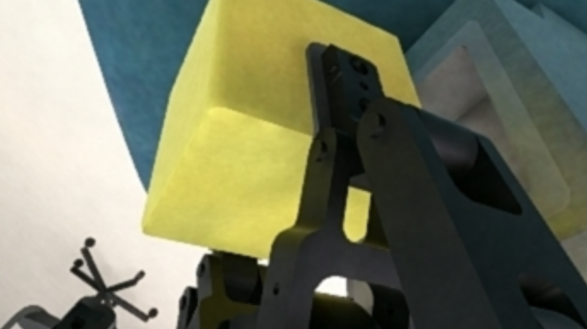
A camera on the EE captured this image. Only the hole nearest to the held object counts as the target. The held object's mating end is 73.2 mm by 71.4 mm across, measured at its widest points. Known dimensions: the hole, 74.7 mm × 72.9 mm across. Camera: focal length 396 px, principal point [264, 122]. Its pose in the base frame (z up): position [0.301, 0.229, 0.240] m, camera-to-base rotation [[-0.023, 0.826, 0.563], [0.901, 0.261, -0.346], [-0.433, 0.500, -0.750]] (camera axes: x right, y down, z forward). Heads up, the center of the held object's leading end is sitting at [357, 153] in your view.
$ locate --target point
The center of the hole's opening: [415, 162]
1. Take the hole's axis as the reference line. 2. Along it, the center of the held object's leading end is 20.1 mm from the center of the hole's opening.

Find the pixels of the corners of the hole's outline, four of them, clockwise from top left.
[352, 147], [463, 41], [538, 191], [366, 286]
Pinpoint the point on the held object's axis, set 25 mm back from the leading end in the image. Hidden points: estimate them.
[304, 135]
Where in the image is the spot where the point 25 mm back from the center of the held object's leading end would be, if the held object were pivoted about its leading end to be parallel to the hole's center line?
[304, 130]
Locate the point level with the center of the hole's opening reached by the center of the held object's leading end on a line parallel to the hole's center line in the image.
[397, 171]
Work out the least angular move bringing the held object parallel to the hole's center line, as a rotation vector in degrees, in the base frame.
[5, -2, 0]
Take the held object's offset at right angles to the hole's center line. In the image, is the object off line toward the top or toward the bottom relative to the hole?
Toward the bottom
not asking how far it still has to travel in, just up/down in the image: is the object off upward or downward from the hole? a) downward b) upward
a
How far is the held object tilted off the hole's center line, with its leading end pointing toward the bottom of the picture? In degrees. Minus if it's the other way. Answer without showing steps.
-3.1
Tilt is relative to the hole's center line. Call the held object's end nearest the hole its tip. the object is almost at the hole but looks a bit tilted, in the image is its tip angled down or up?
its tip is angled up.
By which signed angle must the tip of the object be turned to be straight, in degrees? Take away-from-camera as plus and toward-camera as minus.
-4.3°
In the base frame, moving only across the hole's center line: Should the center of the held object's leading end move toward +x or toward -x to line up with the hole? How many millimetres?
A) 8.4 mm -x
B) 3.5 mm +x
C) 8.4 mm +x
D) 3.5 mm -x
A
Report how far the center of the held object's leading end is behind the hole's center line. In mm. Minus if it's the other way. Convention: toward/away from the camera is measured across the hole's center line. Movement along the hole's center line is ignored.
8.3
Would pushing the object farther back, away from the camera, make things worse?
Yes
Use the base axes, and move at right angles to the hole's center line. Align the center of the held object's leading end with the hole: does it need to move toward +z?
Yes
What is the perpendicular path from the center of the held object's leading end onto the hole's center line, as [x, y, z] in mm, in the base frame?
[-8.4, 5.6, 2.1]
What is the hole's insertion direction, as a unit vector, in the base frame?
[0.44, 0.81, -0.40]
